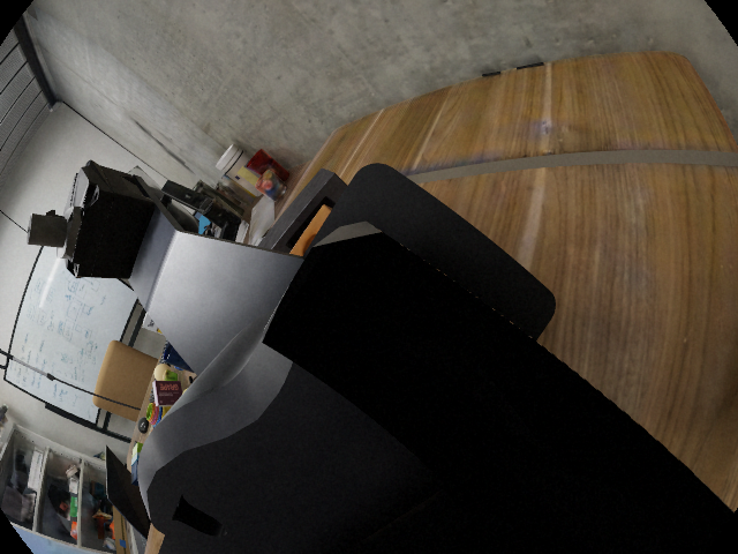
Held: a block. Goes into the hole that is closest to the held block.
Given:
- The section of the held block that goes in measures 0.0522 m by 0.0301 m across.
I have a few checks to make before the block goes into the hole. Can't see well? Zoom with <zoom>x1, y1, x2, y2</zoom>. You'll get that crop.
<zoom>250, 150, 400, 300</zoom>
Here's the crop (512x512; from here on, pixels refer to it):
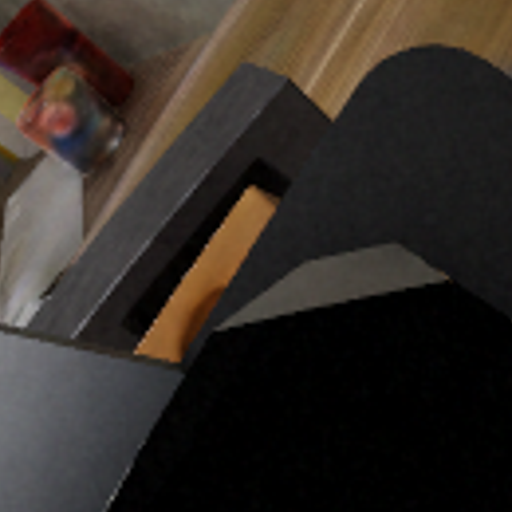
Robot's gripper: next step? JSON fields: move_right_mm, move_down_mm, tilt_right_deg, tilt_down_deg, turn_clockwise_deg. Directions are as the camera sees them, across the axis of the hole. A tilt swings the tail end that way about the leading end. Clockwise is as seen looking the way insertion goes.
{"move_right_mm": 7.7, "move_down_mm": 3.6, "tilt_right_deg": 2, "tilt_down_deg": -5, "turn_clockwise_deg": 8}
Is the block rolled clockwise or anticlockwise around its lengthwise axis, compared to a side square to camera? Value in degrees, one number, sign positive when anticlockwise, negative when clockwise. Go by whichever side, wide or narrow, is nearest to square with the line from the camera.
20.7
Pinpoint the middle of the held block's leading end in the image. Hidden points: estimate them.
(238, 295)
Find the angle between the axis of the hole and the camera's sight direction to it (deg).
27.0°
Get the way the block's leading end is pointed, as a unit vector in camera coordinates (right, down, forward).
[-0.44, -0.52, 0.73]
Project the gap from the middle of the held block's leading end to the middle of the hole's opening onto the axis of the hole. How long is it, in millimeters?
22 mm
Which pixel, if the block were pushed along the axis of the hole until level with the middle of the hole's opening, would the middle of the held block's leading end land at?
(209, 267)
